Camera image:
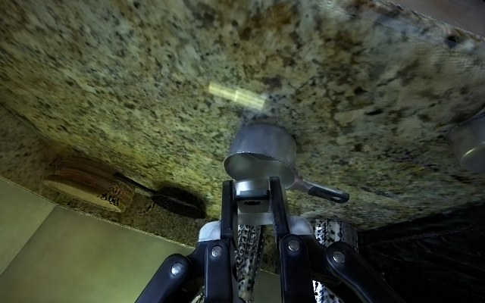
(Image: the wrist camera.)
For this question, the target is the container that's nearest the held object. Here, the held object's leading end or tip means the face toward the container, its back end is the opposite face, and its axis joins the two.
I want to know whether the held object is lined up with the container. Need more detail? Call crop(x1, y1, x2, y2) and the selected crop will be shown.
crop(190, 110, 320, 240)
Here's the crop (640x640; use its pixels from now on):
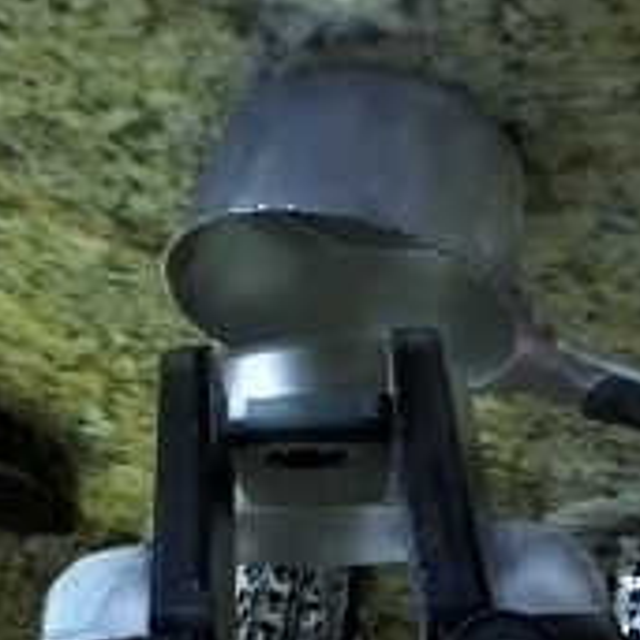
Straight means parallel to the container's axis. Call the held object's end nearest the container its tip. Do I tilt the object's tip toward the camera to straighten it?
No.
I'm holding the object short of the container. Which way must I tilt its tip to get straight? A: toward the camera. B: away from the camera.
B
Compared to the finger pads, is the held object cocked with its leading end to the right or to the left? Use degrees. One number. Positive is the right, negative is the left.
2.3
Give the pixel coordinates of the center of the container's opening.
(335,315)
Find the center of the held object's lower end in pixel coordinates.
(321,382)
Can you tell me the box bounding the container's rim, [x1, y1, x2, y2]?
[167, 212, 516, 396]
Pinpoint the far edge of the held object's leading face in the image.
(309,422)
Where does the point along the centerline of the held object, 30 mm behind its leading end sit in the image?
(328,518)
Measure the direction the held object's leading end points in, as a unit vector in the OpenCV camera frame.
[-0.02, -0.88, 0.48]
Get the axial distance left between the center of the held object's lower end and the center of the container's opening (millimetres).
18.2 mm
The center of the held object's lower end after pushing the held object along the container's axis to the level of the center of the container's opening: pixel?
(338,314)
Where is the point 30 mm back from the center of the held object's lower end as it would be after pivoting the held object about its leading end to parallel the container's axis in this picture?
(290,510)
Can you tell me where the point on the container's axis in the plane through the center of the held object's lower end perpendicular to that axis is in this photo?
(318,384)
